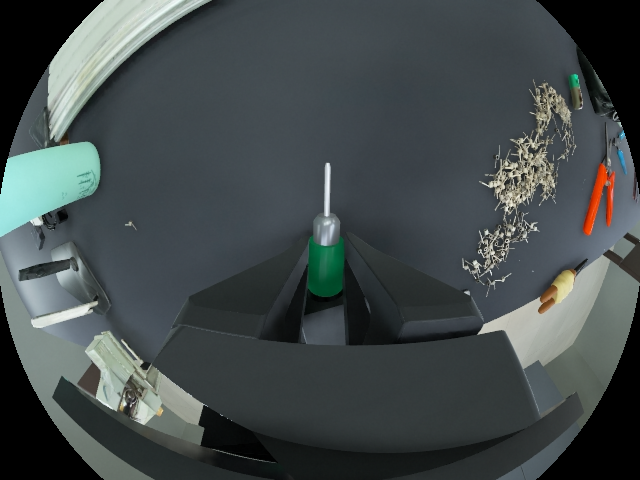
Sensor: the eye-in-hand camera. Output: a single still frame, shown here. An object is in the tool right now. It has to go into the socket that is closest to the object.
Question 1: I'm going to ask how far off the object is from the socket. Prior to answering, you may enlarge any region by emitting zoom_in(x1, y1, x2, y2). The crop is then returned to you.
zoom_in(230, 150, 400, 320)
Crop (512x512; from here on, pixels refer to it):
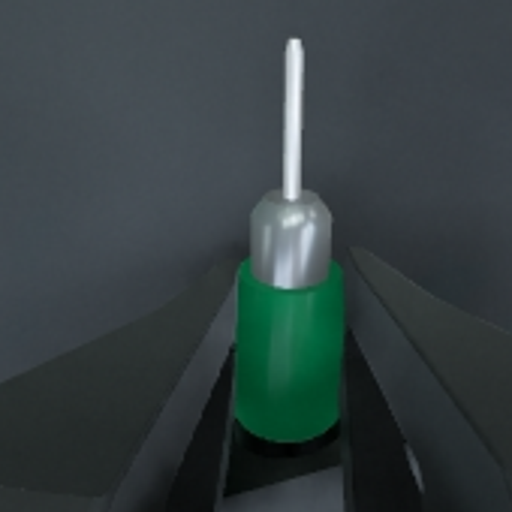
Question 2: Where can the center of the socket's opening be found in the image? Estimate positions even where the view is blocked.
(289, 423)
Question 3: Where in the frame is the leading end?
(286, 410)
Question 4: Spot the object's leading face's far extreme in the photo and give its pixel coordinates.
(282, 379)
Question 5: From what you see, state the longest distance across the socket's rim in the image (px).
114 px
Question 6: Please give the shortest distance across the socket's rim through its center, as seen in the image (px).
65 px
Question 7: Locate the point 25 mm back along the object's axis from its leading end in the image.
(289, 282)
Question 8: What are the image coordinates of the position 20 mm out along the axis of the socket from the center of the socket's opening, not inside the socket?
(274, 320)
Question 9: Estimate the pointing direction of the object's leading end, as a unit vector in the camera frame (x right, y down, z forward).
[-0.01, 0.90, 0.43]
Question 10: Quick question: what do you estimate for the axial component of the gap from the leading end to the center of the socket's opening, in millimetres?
1 mm
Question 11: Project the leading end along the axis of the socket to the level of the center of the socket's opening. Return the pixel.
(287, 417)
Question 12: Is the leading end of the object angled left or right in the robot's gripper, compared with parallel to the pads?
Right
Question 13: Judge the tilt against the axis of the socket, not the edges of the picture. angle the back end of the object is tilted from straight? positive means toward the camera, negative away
+4°
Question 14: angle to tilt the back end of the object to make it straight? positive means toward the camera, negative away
-4°
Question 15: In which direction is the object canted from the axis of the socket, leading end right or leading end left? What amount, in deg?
Left, 8 deg
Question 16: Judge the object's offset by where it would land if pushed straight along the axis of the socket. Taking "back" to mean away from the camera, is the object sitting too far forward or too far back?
too far back
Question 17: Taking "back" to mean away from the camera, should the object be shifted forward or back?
forward
